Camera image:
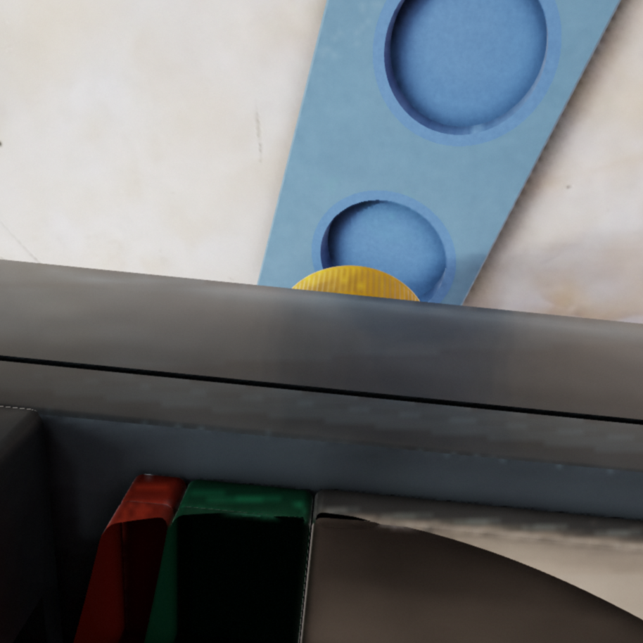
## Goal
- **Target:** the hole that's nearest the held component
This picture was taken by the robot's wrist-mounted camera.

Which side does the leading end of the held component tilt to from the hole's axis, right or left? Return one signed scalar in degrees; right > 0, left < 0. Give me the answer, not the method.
-10
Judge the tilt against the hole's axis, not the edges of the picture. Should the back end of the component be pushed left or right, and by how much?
Left, 10°
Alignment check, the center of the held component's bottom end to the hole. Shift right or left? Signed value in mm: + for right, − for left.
-0.4
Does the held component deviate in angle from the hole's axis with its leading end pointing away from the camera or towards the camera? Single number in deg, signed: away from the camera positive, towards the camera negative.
5
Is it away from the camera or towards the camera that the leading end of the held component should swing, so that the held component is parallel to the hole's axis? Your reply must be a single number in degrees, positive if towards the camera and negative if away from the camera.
5
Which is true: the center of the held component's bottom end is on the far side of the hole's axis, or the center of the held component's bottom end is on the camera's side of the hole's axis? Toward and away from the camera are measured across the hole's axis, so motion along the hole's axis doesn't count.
Camera's side
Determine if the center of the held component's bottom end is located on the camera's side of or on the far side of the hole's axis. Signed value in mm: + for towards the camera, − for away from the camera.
2.8
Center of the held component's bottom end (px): [351, 334]
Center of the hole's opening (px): [381, 260]
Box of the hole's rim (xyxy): [320, 200, 445, 314]
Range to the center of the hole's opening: 14.4 cm
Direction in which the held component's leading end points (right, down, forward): [0.08, -0.52, 0.85]
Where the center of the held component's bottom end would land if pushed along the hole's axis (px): [387, 252]
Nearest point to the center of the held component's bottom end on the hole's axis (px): [345, 343]
